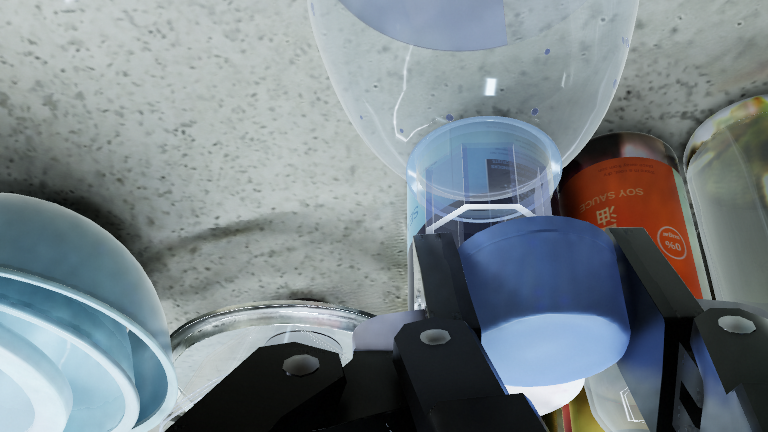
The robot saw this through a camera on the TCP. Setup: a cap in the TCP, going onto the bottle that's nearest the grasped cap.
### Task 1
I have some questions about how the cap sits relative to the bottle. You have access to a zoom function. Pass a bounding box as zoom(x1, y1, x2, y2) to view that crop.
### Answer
zoom(380, 52, 760, 432)
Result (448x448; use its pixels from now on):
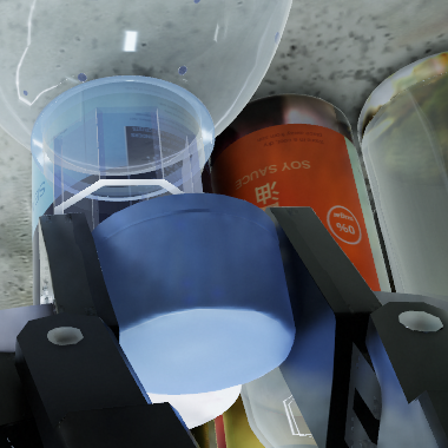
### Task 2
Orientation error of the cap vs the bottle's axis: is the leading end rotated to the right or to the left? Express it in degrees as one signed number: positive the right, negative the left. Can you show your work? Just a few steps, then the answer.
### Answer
Leading end at (178, 247)
10 mm back along its center line: (187, 303)
If it were straight, that would be at (184, 301)
The difference has a component of 2.8 px to the right
At about 6.75 px/mm, that's 2.8 / 6.75 = 0.4 mm
Its tail end leans asin(0.4 / 10) = 2° that way, so its leading end points to the left
Answer: -2
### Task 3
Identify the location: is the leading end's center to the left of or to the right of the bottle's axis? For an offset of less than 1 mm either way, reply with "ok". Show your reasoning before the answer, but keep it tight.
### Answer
Leading end at (178, 247), bottle at (127, 225)
Gap along the axis ≈ 3.6 mm
Pushed straight on, it lands at (176, 228)
Its miss has a component of 48.4 px to the right
Scale that way ≈ 6.41 px/mm
Offset = 48.4 / 6.41 = 7.6 mm
Answer: Right
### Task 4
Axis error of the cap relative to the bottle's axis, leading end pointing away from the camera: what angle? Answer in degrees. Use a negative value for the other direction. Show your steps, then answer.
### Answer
Leading end at (178, 247)
10 mm back along its center line: (187, 303)
If it were straight, that would be at (184, 301)
The difference has a component of 2.5 px further from the camera
At about 3.61 px/mm, that's 2.5 / 3.61 = 0.7 mm
Its tail end leans asin(0.7 / 10) = 4° that way, so its leading end points nearer to the camera
Answer: -4
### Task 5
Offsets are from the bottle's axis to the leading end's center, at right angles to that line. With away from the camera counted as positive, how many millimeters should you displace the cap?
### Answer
-1.9 mm
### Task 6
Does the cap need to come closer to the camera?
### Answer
Yes.
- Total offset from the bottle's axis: 7.8 mm
